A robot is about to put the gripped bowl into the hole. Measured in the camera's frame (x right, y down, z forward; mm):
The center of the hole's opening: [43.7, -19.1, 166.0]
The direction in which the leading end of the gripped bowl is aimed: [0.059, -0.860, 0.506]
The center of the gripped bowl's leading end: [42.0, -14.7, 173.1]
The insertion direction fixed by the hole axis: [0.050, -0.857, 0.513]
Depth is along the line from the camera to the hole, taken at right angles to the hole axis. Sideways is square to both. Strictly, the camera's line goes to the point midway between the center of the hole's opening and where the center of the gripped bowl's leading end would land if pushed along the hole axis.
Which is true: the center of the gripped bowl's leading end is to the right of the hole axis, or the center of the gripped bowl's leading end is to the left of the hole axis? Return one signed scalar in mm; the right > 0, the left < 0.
-4
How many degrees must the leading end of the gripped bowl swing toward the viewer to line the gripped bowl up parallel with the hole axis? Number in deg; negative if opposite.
0
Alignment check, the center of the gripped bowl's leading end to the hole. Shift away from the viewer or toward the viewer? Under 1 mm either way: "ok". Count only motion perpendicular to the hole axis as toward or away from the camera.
Toward
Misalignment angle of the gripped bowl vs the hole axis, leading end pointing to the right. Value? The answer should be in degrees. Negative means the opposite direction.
1
